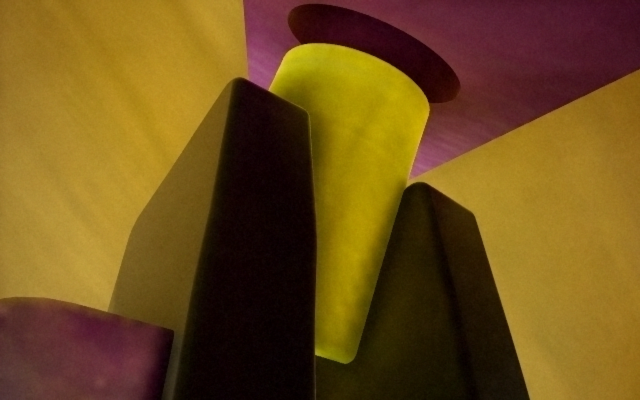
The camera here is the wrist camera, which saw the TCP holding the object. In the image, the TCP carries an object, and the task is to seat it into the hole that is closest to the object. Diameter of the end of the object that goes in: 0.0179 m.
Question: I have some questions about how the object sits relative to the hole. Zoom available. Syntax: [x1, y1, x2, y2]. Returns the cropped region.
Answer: [190, 0, 530, 340]
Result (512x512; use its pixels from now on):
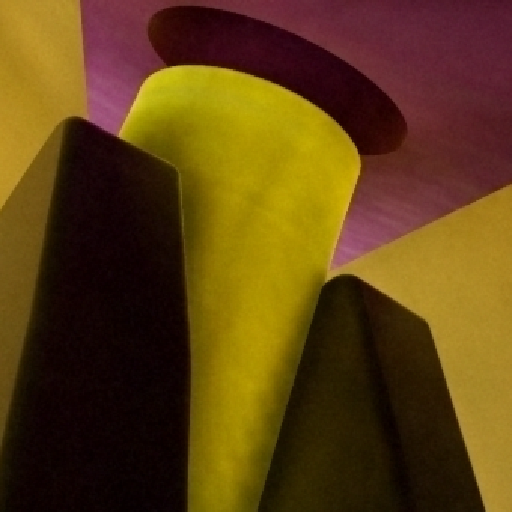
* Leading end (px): [249, 133]
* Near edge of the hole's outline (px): [298, 35]
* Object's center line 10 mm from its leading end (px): [197, 263]
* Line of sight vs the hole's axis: 70 degrees
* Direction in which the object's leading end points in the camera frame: [0.35, -0.90, 0.26]
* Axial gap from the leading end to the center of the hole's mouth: 3.7 mm
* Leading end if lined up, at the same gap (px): [252, 134]
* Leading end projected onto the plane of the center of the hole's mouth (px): [270, 86]
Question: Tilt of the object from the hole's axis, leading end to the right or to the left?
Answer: Left
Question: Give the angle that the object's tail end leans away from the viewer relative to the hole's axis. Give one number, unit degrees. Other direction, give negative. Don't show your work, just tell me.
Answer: -9
